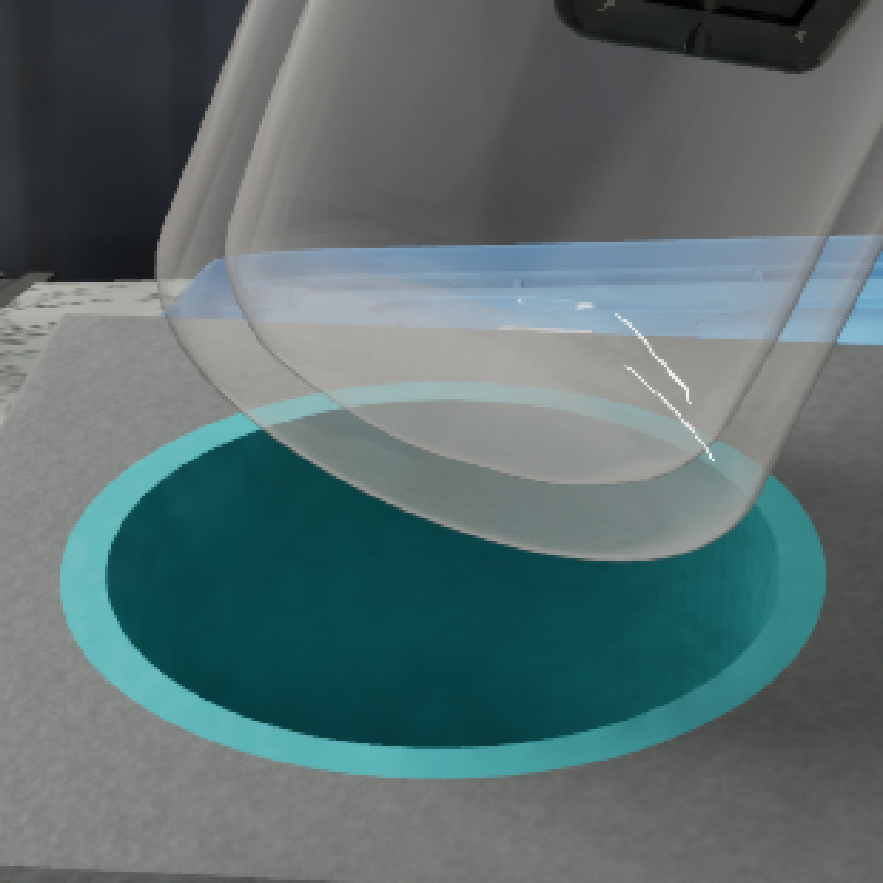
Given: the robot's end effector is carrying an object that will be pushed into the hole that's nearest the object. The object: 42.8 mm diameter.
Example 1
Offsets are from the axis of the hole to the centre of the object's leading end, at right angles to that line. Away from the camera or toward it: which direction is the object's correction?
Toward the camera.
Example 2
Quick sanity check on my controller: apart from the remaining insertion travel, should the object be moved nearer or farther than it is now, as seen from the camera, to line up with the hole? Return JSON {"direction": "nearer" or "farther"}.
{"direction": "nearer"}
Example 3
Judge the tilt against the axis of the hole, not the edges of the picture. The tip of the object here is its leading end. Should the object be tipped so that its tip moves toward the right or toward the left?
Its tip should move toward the right.
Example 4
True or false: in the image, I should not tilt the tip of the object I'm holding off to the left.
True
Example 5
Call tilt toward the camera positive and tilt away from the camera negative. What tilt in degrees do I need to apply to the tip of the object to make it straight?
-4.6°
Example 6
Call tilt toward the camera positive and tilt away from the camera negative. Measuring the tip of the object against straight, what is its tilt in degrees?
+4.6°
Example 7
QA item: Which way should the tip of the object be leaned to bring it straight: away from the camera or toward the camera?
The tip should be leaned 4.6° away from the camera.
